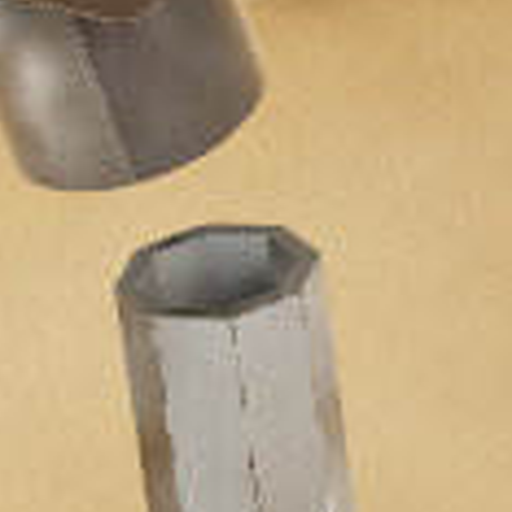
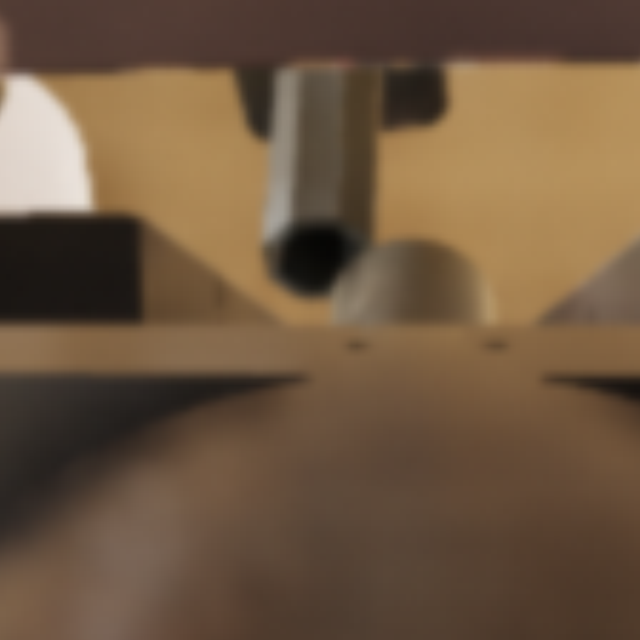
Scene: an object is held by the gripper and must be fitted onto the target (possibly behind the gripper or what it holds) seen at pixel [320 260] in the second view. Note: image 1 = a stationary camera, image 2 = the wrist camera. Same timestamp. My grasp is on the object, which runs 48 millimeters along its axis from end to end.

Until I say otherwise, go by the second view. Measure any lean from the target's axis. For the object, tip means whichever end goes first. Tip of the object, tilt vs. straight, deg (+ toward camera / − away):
-12°

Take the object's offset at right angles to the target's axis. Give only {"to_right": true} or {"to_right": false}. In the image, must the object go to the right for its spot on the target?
{"to_right": false}

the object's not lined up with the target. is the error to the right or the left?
to the right
